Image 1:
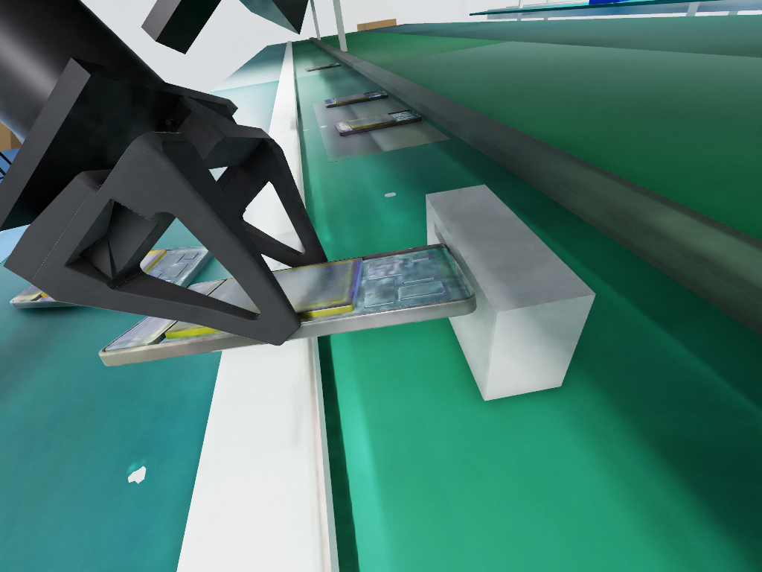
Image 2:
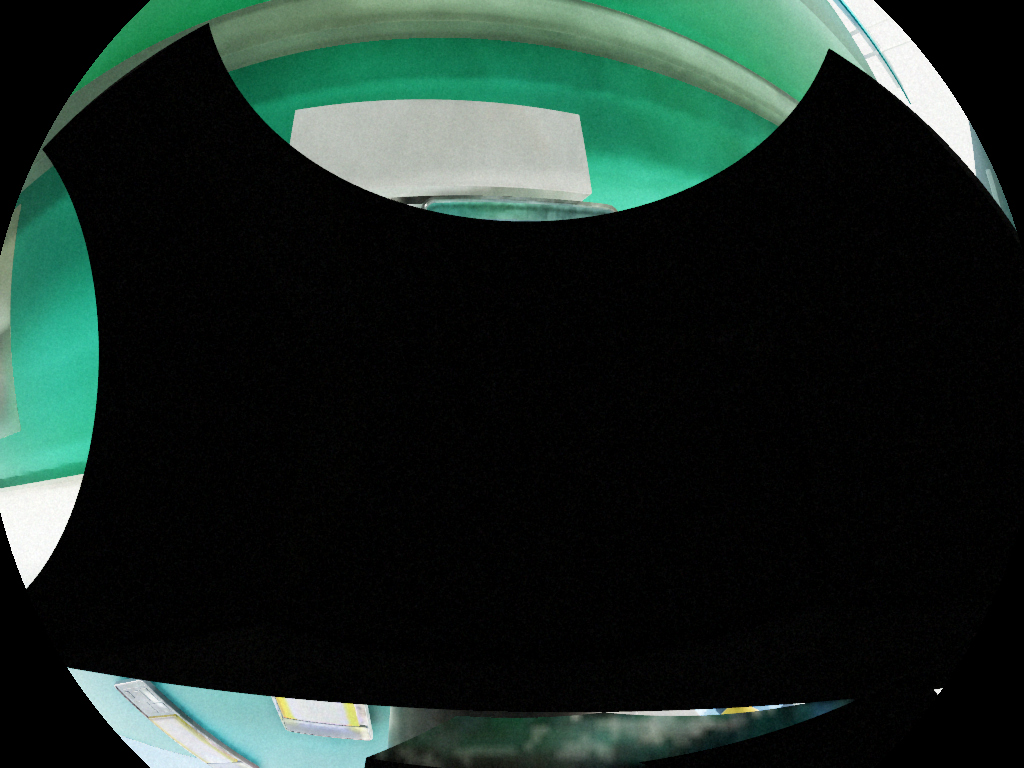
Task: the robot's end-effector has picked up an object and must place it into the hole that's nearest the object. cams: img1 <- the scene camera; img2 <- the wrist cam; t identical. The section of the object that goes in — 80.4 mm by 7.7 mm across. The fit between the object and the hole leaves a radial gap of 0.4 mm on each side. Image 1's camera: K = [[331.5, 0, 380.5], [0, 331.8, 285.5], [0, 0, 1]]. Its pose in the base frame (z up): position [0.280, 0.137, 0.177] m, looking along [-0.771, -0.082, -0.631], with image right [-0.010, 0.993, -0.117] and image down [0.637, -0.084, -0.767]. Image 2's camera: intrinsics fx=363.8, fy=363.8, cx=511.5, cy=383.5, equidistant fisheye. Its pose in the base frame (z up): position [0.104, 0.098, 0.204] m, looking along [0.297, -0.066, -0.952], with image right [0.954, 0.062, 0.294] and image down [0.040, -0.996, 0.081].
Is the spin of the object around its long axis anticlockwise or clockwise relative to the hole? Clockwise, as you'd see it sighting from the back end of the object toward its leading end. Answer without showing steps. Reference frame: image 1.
Anticlockwise

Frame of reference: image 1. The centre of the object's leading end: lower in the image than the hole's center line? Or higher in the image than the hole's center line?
Lower

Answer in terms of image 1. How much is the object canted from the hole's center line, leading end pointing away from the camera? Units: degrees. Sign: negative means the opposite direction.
-6

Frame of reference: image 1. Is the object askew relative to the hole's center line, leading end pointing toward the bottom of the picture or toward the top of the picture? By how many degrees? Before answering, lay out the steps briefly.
Leading end at (459, 270)
50 mm back along its center line: (362, 285)
If it were straight, that would be at (362, 288)
The difference has a component of 2.1 px toward the top of the picture
At about 1.95 px/mm, that's 2.1 / 1.95 = 1.1 mm
Its back end leans asin(1.1 / 50) = 1° that way, so its leading end points toward the bottom of the picture
Final answer: 1° down

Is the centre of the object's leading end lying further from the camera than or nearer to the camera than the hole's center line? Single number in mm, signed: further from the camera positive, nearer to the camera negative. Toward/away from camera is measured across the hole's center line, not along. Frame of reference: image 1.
-31.9

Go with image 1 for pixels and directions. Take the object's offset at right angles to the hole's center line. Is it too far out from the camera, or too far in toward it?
Too far in toward the camera, 31.9 mm.
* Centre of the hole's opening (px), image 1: (451, 258)
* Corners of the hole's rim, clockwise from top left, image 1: (434, 221), (476, 296), (475, 308), (434, 232)
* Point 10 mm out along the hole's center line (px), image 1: (435, 261)
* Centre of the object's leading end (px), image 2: (521, 199)
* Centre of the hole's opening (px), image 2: (443, 199)
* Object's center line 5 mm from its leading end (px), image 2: (521, 210)
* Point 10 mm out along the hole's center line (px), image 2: (444, 220)
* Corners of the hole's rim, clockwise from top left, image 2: (345, 201), (537, 197), (530, 204), (348, 209)
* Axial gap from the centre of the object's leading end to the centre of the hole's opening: 5.4 mm
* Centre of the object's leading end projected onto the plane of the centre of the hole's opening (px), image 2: (520, 187)
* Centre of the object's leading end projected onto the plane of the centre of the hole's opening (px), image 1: (469, 268)

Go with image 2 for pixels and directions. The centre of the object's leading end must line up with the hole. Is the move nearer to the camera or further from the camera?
Further

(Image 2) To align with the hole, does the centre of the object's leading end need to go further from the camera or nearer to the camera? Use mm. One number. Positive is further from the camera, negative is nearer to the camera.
6.1
